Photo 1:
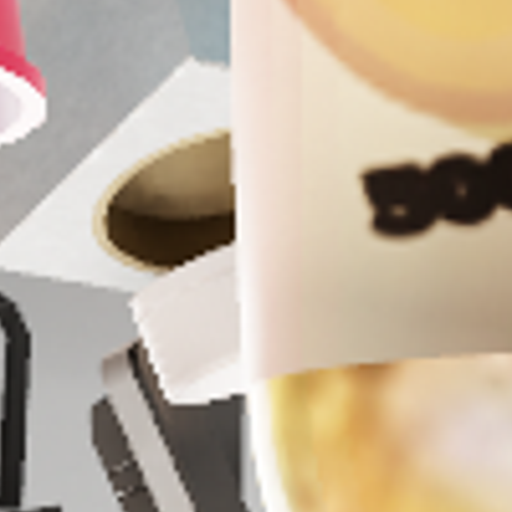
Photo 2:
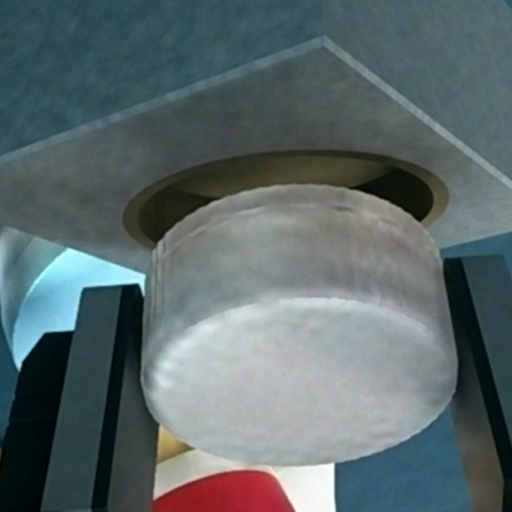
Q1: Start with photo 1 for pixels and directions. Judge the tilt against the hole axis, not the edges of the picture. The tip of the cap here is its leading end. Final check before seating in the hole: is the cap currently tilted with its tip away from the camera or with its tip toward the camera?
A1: It is tilted with its tip 19.6° toward the camera.

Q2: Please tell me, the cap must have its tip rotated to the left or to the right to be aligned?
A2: To the right.

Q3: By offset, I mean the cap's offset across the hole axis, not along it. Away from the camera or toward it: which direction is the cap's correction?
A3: Toward the camera.
